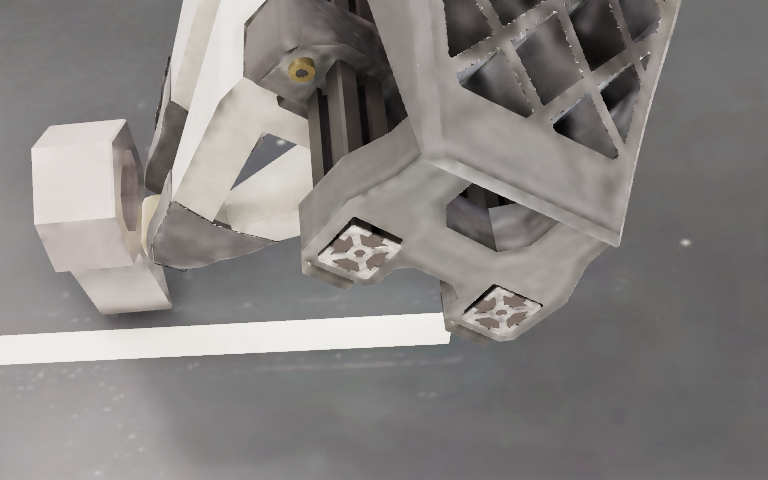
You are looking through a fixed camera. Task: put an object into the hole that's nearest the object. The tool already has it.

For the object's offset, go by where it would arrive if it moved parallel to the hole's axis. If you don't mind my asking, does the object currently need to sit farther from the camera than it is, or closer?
closer
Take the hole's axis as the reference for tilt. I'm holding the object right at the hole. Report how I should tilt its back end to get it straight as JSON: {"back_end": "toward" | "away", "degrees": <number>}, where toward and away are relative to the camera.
{"back_end": "toward", "degrees": 3}
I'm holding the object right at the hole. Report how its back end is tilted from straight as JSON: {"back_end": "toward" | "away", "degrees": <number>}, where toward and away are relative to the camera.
{"back_end": "away", "degrees": 3}
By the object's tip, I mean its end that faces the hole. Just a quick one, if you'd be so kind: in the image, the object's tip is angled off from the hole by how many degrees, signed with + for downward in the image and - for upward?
+3°
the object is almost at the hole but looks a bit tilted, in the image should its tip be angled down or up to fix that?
its tip should be angled up.
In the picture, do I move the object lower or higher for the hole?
Move it higher in the picture.
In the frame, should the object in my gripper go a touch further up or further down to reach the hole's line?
up
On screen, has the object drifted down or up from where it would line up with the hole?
Down
